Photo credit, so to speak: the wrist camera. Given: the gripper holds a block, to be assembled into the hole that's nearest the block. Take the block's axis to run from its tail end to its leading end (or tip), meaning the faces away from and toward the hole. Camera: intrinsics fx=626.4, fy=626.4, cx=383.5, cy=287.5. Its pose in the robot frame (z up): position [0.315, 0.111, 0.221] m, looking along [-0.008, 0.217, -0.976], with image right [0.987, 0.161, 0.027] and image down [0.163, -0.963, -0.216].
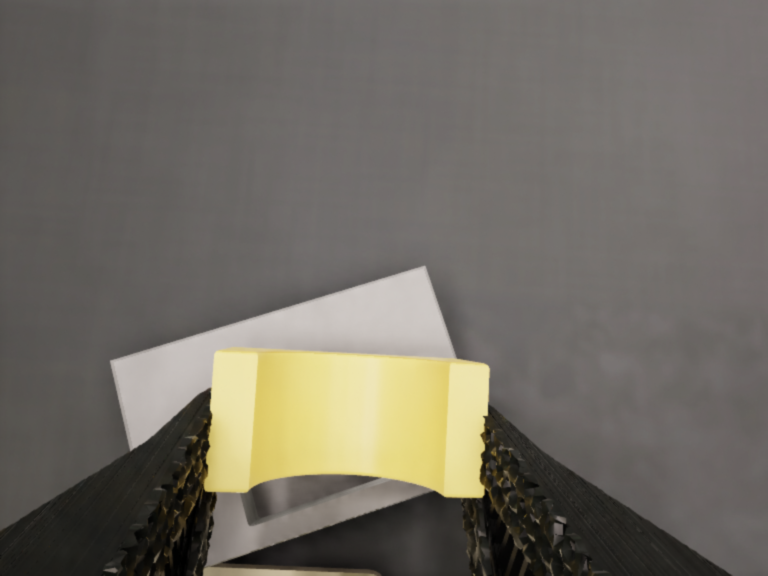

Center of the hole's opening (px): (335, 442)
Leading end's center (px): (342, 409)
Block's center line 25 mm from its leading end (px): (350, 424)
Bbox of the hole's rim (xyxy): [222, 362, 449, 527]
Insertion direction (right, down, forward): [-0.03, 0.22, 0.98]
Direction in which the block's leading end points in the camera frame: [-0.13, 0.07, 0.99]
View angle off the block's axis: 8.0 deg
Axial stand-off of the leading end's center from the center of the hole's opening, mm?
Unclear when looking along the axis: probably 7 to 26 mm. A look from the side would settle it.
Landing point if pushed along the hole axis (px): (345, 411)
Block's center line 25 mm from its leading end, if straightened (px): (338, 406)
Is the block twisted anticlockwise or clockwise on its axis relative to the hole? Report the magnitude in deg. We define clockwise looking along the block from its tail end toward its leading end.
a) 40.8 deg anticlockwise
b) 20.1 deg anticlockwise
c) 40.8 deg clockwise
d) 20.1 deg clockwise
d
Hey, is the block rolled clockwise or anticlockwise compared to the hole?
Clockwise
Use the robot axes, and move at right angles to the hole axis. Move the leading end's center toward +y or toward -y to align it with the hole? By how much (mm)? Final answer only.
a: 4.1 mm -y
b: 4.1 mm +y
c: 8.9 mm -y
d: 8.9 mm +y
c
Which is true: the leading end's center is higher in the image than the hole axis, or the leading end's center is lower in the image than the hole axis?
Higher
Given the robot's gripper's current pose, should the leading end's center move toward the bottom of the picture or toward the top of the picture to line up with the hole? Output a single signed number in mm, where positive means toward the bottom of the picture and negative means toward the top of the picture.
8.6
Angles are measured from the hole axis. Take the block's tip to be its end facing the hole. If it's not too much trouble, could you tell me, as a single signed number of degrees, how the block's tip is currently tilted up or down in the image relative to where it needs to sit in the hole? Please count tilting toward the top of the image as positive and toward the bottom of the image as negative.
+8.4°
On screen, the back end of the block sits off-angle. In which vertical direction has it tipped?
Down
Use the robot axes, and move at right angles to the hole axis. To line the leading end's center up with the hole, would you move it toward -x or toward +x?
-x
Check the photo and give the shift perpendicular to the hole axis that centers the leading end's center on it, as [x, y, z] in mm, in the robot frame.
[-1.4, -8.9, 0.0]
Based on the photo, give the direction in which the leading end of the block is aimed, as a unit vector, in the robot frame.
[-0.13, 0.13, -0.98]
